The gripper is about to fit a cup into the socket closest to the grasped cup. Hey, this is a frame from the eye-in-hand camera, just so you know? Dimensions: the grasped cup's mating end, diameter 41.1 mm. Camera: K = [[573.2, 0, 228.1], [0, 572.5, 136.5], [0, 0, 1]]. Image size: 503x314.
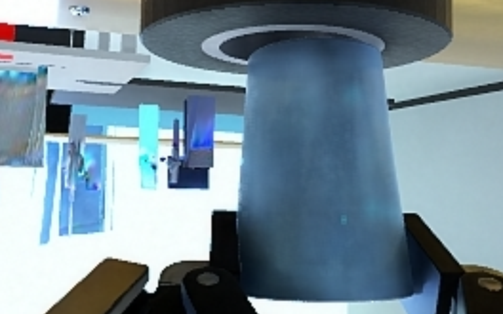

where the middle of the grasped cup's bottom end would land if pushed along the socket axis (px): (313,50)
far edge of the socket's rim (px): (292,64)
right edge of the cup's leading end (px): (381,54)
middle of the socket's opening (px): (291,49)
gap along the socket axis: 1.9 mm
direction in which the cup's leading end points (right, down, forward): [0.00, -0.99, 0.15]

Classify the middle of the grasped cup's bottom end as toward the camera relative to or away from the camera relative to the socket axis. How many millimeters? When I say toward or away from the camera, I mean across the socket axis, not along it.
Hard to tell from this view: somewhere between 0.0 mm and 10.0 mm away. A closer look or another angle would help.
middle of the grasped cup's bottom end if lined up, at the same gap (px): (291,55)
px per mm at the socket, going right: 3.5
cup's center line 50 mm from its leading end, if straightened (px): (311,231)
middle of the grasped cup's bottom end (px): (313,57)

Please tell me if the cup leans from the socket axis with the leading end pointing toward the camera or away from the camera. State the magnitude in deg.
away, 4°
